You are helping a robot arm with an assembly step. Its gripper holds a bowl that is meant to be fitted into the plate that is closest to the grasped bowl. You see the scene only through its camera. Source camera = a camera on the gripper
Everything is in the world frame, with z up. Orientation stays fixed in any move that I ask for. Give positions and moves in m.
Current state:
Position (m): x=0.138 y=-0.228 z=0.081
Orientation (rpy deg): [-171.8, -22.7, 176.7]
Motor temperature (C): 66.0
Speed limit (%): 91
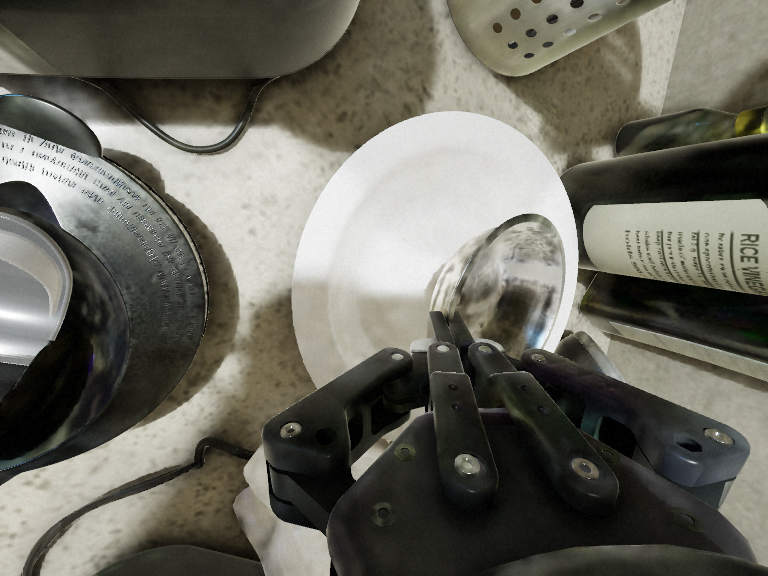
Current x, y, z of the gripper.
x=0.138 y=-0.228 z=0.081
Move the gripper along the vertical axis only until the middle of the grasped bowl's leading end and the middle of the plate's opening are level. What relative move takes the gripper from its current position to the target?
x=0.000 y=0.000 z=-0.013
